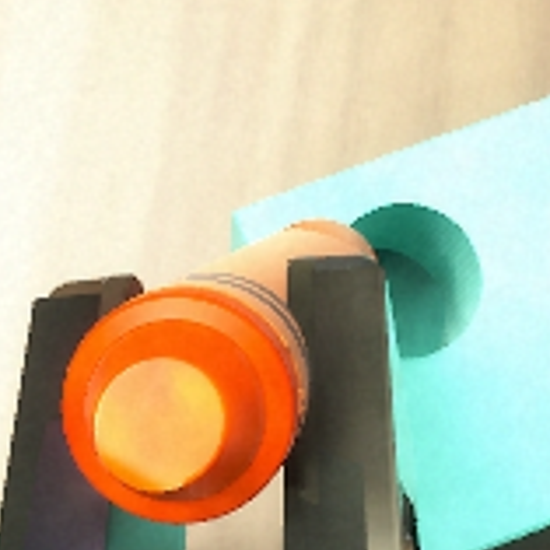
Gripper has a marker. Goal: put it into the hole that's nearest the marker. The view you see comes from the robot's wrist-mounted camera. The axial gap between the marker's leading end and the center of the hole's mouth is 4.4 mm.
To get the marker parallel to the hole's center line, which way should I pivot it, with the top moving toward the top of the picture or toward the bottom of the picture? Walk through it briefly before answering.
Leading end at (320, 278)
50 mm back along its center line: (276, 318)
If it were straight, that would be at (351, 205)
The difference has a component of 110.9 px toward the bottom of the picture
At about 10.73 px/mm, that's 110.9 / 10.73 = 10.3 mm
Its top leans asin(10.3 / 50) = 12° that way, so its leading end points toward the top of the picture
Final answer: Up
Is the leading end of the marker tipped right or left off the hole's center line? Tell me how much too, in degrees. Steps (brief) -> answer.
Leading end at (320, 278)
50 mm back along its center line: (276, 318)
If it were straight, that would be at (351, 205)
The difference has a component of 73.4 px left
At about 10.81 px/mm, that's 73.4 / 10.81 = 6.8 mm
Its top leans asin(6.8 / 50) = 8° that way, so its leading end points right
Final answer: 8° right
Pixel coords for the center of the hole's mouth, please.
(404, 280)
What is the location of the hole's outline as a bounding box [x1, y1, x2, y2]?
[327, 203, 481, 358]
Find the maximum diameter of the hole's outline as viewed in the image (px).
157
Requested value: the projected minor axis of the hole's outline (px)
154
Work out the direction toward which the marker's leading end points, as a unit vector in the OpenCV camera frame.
[0.05, -0.12, 0.99]
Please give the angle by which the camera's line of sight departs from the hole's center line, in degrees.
10
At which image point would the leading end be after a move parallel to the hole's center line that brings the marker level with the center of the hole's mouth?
(317, 283)
